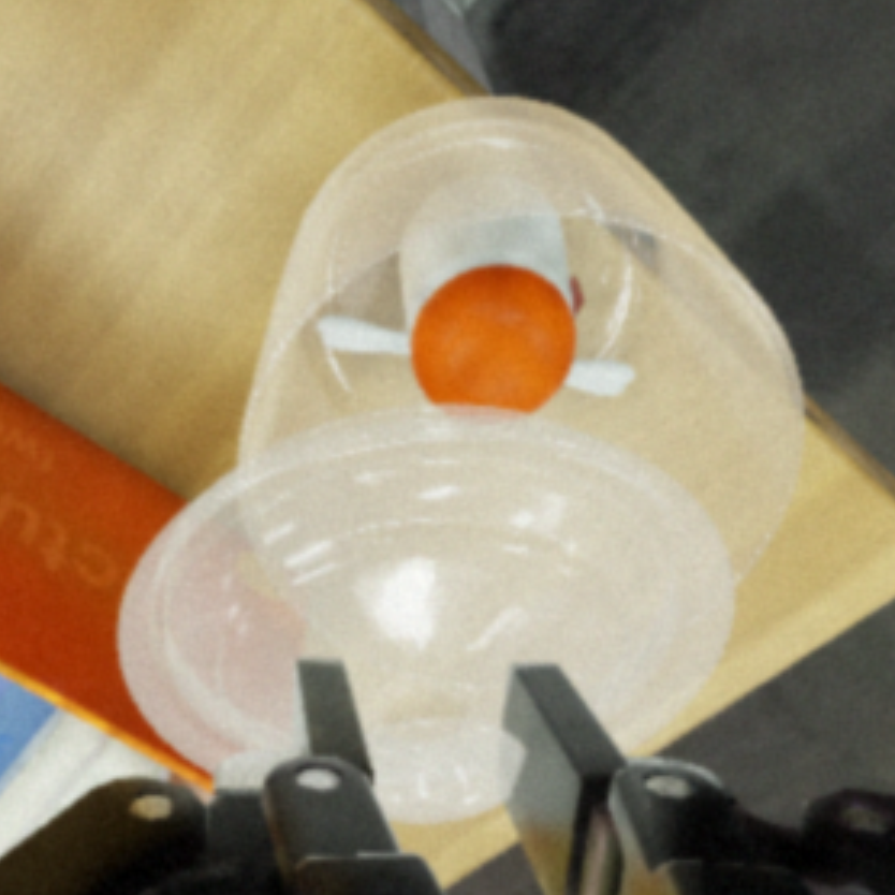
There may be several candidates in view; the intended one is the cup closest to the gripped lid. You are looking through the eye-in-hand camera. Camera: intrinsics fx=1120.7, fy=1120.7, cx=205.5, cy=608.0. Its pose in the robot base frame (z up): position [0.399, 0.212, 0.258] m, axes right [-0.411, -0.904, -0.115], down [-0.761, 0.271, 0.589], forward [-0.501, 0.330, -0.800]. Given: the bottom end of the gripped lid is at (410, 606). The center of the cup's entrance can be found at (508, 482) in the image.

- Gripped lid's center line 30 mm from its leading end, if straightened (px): (416, 730)
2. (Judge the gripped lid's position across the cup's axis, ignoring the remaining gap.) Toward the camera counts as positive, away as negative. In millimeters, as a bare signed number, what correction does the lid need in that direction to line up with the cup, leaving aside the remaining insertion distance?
12
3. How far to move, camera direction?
12 mm toward the camera.
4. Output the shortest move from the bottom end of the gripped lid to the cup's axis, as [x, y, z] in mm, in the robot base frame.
[8.2, -19.9, 0.0]
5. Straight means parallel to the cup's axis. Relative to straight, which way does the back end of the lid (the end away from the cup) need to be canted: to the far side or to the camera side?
Camera side
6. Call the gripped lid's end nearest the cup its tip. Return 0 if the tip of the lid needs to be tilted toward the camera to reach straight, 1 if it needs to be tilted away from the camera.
1
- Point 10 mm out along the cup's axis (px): (514, 514)
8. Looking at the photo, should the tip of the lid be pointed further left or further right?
It should be pointed further right.
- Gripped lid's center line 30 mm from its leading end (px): (429, 760)
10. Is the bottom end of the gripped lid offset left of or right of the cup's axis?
Left
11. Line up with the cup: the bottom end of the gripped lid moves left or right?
Right
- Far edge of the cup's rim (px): (526, 684)
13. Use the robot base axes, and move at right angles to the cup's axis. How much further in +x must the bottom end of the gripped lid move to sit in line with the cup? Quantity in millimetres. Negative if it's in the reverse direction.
+8
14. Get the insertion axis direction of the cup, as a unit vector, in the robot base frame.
[0.00, 0.00, -1.00]
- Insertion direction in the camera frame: [0.12, -0.59, 0.80]
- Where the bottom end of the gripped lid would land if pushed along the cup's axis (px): (407, 556)
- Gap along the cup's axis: 15 mm
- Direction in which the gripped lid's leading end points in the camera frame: [0.03, -0.75, 0.66]
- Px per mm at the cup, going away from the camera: 5.3
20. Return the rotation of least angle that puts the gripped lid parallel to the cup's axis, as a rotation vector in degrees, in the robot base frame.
[0, 13, 0]
